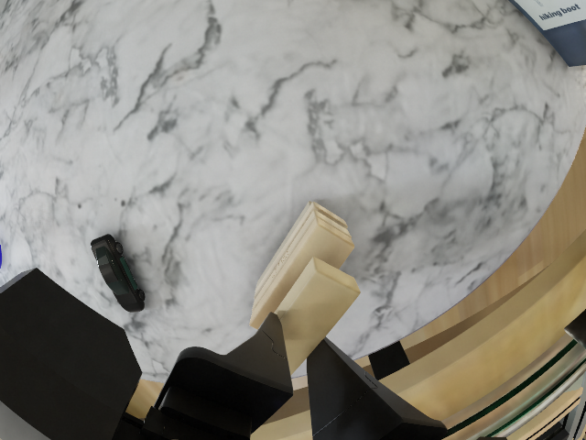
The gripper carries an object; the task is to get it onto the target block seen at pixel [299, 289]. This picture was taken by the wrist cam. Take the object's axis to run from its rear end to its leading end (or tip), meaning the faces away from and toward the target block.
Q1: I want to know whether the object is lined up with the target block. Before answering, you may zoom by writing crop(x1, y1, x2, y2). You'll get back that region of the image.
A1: crop(140, 150, 420, 430)
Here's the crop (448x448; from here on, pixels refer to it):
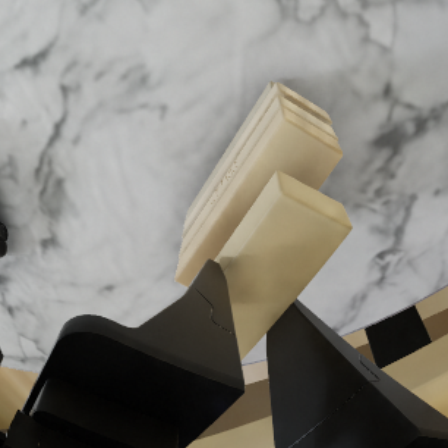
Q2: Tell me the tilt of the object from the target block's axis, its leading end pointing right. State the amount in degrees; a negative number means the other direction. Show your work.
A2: Leading end at (245, 276)
10 mm back along its center line: (246, 295)
If it were straight, that would be at (245, 294)
The difference has a component of 1.0 px right
At about 3.27 px/mm, that's 1.0 / 3.27 = 0.3 mm
Its rear end leans asin(0.3 / 10) = 2° that way, so its leading end points left
=> -2
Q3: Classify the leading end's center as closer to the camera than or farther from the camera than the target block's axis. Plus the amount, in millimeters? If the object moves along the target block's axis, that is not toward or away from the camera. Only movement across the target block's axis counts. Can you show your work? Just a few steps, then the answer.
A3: Leading end at (245, 276), target block at (254, 223)
Gap along the axis ≈ 13.3 mm
Pushed straight on, it lands at (245, 254)
Its miss has a component of 30.6 px farther from the camera
Scale that way ≈ 2.47 px/mm
Offset = 30.6 / 2.47 = 12.4 mm
=> farther, 12.4 mm
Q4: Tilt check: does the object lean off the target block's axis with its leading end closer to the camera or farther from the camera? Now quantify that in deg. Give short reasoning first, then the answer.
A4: Leading end at (245, 276)
10 mm back along its center line: (246, 295)
If it were straight, that would be at (245, 294)
The difference has a component of 1.1 px farther from the camera
At about 2.52 px/mm, that's 1.1 / 2.52 = 0.4 mm
Its rear end leans asin(0.4 / 10) = 2° that way, so its leading end points closer to the camera
=> closer, 2°
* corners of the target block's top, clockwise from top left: (284, 116), (346, 154), (228, 309), (172, 281)
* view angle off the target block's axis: 29°
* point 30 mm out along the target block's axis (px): (255, 274)
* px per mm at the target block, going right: 3.0
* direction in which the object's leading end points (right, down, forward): [-0.03, -0.30, 0.95]
